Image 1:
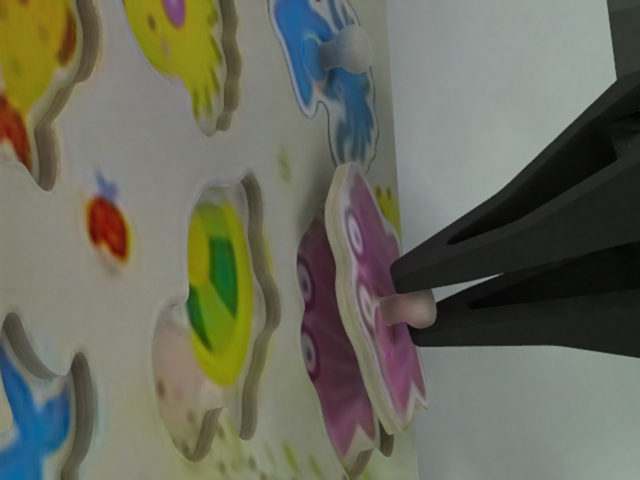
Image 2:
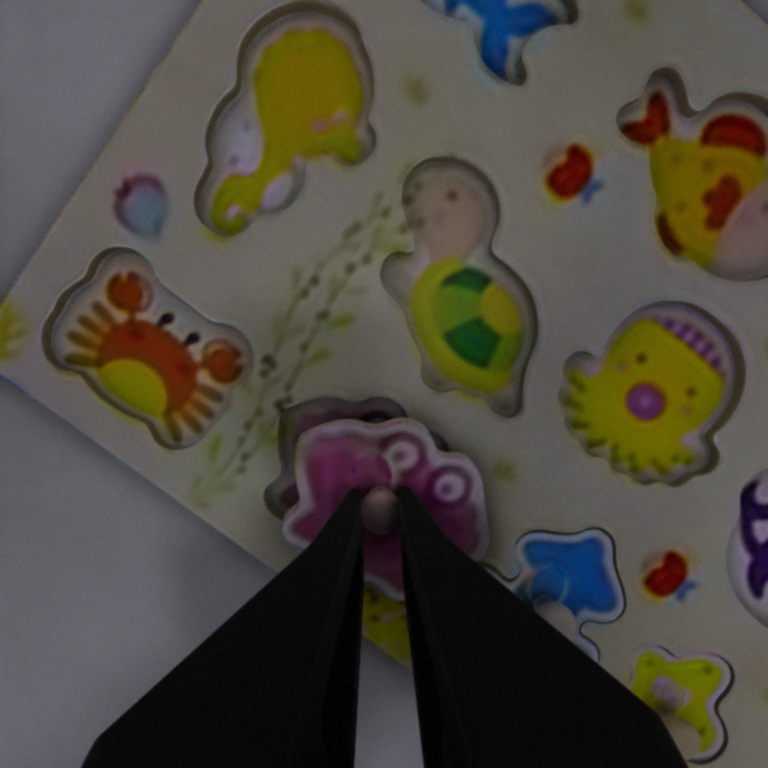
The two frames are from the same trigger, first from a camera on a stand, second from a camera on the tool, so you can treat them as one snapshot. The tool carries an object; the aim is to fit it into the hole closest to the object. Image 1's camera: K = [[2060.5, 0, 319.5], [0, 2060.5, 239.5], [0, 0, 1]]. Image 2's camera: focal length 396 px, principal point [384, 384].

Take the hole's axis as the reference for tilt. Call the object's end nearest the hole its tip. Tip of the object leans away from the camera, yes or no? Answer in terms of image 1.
No
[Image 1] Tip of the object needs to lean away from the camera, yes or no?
Yes
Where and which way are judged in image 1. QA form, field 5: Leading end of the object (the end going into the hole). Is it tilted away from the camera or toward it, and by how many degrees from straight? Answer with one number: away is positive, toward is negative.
-5°
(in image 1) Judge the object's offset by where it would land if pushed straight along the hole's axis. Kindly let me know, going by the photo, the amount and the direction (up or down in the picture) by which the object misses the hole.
Up, 8.0 mm
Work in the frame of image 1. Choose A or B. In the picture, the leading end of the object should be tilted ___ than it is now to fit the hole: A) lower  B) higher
B
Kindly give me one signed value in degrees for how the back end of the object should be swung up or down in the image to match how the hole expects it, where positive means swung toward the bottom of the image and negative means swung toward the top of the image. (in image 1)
+3°
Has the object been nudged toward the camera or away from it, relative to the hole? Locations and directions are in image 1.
Away from it
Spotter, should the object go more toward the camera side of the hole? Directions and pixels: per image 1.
Yes
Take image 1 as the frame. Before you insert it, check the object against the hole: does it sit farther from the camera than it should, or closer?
Farther
